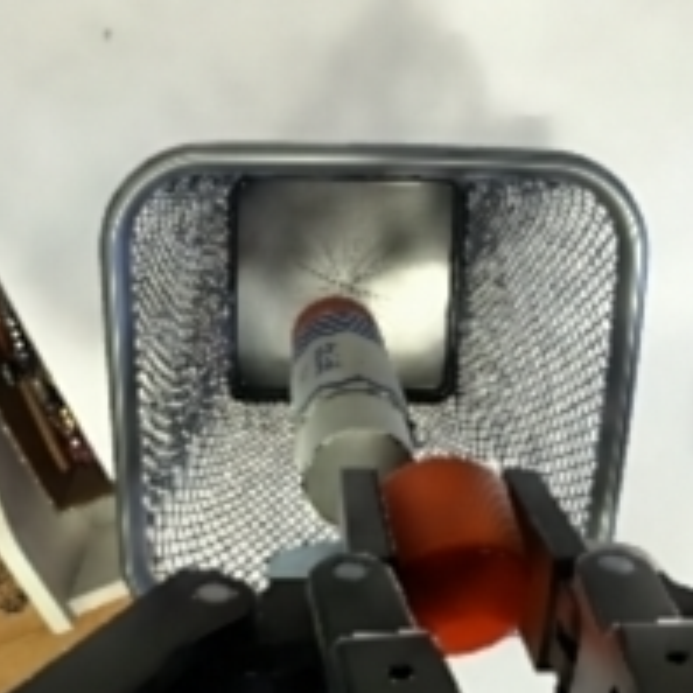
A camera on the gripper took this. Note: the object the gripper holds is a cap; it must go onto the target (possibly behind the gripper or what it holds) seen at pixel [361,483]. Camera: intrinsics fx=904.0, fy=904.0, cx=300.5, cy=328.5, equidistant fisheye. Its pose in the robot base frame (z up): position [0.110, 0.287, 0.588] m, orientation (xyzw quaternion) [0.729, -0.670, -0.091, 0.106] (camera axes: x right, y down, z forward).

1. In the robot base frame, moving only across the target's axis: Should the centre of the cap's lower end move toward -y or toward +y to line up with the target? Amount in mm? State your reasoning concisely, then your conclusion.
Move to the right ≈ -13.0 mm, along [0.33, -0.94, 0.00]
Move away from the viewer ≈ -4.0 mm, along [-0.94, -0.33, 0.00]
y: -13.0 × -0.94 + -4.0 × -0.33 = 13.5 mm
So: +y, 13.5 mm
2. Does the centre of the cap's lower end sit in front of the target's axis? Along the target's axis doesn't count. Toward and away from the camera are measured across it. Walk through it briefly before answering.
Leading end at [439, 515], target at [361, 483]
Gap along the axis ≈ 13.0 mm
Pushed straight on, it lands at [429, 484]
Its miss has a component of 18.2 px away from the viewer
Scale that way ≈ 4.51 px/mm
Offset = 18.2 / 4.51 = 4.0 mm
So: No
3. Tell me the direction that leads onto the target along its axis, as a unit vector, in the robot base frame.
[0.00, 0.00, -1.00]
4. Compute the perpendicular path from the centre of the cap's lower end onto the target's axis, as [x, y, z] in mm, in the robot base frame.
[-0.5, 13.6, 0.0]
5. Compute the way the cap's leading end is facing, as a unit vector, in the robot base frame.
[0.17, 0.01, -0.99]
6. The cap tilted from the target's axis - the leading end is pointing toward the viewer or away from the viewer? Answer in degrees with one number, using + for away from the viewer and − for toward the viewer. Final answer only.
-10
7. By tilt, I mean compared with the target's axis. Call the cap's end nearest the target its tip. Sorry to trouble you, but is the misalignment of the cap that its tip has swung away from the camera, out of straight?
No
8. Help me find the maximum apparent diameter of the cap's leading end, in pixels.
146 px
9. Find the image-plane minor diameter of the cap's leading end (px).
113 px
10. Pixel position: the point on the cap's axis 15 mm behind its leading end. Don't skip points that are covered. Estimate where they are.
[450, 568]
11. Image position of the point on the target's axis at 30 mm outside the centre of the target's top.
[374, 561]
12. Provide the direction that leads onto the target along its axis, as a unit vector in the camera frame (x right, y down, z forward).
[-0.01, -0.28, 0.96]
